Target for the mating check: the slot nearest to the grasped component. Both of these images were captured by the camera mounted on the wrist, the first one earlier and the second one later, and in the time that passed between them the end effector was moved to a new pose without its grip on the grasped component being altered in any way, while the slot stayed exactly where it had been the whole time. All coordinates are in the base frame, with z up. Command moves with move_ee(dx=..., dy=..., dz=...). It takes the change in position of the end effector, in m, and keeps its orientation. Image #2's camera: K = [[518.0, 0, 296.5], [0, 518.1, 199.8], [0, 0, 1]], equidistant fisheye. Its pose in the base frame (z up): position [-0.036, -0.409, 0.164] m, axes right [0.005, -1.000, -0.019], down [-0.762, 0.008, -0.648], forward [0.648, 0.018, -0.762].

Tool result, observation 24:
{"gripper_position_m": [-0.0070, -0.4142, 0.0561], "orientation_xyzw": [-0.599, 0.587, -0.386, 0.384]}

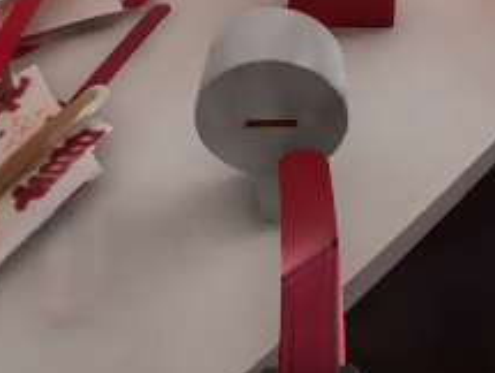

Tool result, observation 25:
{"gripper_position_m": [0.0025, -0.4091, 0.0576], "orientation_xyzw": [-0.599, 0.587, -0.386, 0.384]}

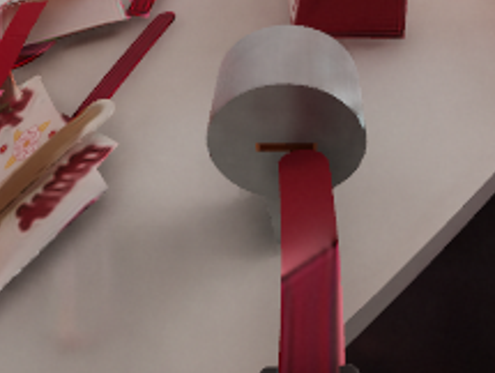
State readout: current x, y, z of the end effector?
[0.0025, -0.4091, 0.0576]
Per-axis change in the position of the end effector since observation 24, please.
[0.0095, 0.0051, 0.0015]
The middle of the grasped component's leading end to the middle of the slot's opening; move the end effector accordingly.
move_ee(dx=0.0022, dy=0.0056, dz=-0.0004)
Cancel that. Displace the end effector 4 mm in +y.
move_ee(dx=0.0000, dy=0.0040, dz=0.0000)
